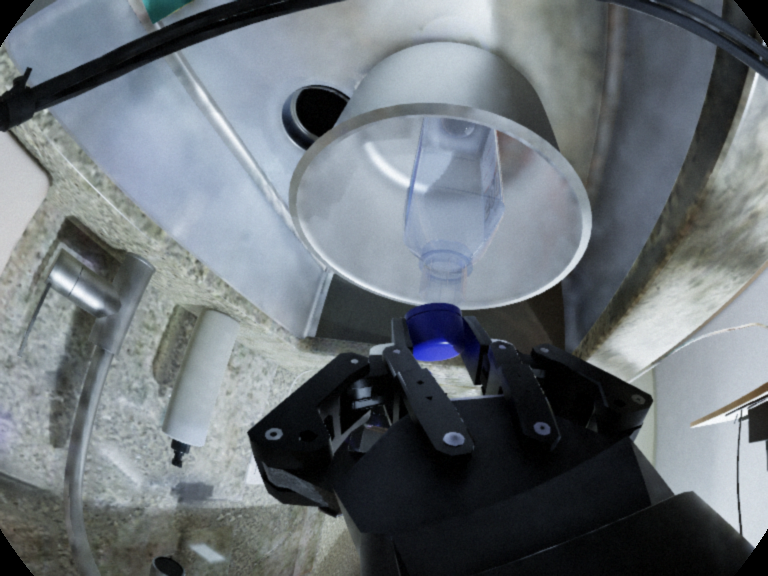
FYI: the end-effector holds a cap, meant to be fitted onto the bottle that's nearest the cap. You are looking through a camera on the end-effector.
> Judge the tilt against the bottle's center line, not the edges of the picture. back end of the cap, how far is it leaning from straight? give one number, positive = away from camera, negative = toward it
-1.9°
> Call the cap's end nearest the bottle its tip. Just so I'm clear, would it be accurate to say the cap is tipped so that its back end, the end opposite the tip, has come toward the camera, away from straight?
Yes
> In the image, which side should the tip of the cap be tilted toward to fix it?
Right
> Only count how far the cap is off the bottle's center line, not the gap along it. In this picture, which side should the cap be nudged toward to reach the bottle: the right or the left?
It should be nudged toward the right.
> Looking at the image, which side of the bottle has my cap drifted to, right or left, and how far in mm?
Left, 3.7 mm
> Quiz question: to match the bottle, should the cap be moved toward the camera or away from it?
Toward it
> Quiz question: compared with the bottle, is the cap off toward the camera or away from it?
Away from it
